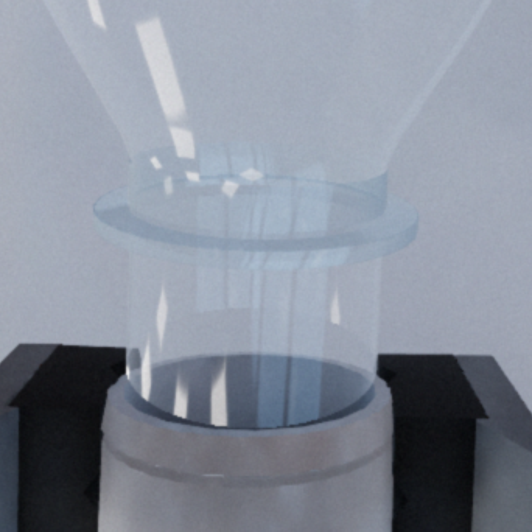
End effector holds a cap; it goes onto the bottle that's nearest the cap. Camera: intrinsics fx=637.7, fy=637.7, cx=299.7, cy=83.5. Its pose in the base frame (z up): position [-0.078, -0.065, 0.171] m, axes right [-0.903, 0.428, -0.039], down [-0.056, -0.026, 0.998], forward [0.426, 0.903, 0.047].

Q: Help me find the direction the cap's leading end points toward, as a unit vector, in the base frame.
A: [0.11, 0.19, -0.98]

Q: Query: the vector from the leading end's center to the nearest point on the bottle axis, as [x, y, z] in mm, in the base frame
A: [-1.3, -2.3, 0.0]

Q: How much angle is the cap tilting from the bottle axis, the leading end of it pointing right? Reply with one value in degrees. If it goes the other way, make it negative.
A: 0

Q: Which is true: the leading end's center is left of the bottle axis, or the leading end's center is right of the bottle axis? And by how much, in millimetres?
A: 0 mm

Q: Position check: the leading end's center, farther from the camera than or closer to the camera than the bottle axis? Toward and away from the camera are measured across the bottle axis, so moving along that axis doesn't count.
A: farther

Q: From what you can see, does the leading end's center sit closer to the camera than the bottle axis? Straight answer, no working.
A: no

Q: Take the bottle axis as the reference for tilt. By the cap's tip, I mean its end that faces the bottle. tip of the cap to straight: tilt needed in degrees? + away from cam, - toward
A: -13°

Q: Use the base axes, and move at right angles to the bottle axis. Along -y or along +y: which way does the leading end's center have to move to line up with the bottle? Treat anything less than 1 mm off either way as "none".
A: -y

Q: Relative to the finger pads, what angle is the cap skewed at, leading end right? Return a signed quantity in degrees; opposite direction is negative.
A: 0

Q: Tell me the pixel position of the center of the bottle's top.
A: [258, 221]

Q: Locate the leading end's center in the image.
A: [251, 385]

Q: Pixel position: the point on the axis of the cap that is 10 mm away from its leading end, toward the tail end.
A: [248, 483]

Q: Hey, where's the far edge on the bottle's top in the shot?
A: [259, 188]

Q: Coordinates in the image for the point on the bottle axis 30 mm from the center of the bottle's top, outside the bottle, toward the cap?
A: [248, 497]

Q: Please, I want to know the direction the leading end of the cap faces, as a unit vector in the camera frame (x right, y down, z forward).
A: [0.02, -0.98, 0.17]

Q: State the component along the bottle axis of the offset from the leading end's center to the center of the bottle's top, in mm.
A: 19

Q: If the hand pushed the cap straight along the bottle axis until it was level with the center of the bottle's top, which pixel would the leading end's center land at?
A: [257, 214]
